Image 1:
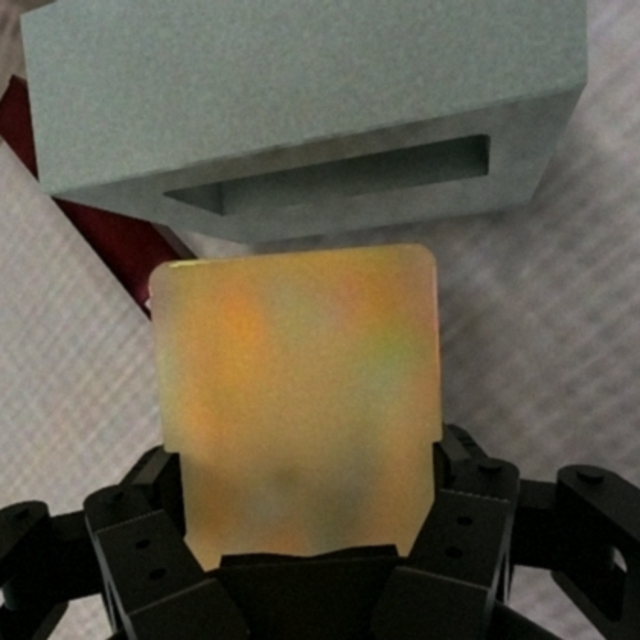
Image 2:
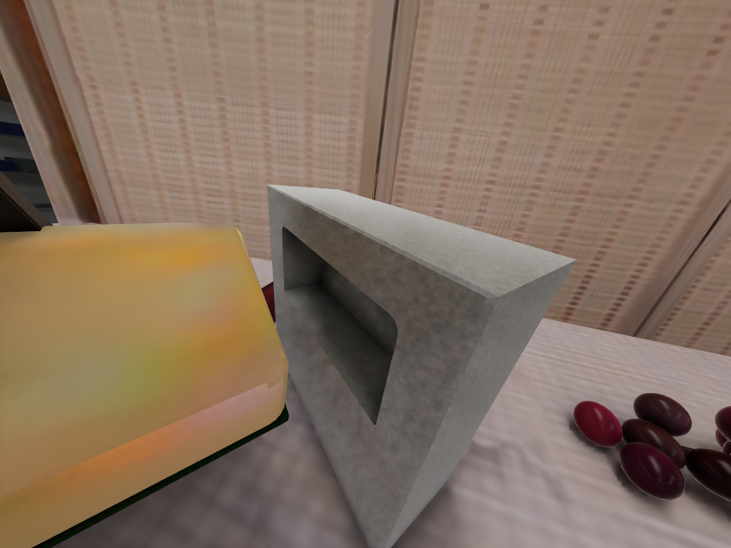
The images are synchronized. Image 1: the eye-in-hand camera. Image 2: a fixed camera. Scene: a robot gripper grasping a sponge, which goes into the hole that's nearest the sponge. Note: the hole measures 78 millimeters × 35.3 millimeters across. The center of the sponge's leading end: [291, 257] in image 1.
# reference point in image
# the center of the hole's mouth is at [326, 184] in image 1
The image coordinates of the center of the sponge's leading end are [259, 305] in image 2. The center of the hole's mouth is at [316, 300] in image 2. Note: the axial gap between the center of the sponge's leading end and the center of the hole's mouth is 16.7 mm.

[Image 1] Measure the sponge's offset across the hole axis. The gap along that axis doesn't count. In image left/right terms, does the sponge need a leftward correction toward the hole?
No
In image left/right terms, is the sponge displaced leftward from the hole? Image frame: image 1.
Yes
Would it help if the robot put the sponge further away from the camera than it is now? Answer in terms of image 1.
No
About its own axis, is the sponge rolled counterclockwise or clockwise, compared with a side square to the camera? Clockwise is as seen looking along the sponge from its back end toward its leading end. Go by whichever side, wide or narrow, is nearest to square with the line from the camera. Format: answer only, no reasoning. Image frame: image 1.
counterclockwise
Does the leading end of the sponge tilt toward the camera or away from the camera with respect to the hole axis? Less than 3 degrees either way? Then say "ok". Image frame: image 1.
ok
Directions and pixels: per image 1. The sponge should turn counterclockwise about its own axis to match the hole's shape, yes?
yes
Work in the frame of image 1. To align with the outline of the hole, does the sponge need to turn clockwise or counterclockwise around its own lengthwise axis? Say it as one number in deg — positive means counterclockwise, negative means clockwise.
+15.6
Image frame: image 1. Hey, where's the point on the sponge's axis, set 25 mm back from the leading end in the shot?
[297, 347]
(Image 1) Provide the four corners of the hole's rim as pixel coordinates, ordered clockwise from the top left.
[156, 193], [491, 131], [488, 175], [223, 216]
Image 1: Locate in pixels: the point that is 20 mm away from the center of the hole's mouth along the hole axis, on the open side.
[331, 263]
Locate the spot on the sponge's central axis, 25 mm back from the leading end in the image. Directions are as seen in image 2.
[171, 325]
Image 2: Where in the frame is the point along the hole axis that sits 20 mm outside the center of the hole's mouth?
[256, 315]
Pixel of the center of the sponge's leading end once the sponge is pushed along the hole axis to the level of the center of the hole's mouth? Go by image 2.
[303, 296]
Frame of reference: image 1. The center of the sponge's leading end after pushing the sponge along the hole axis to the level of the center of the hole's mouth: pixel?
[287, 195]
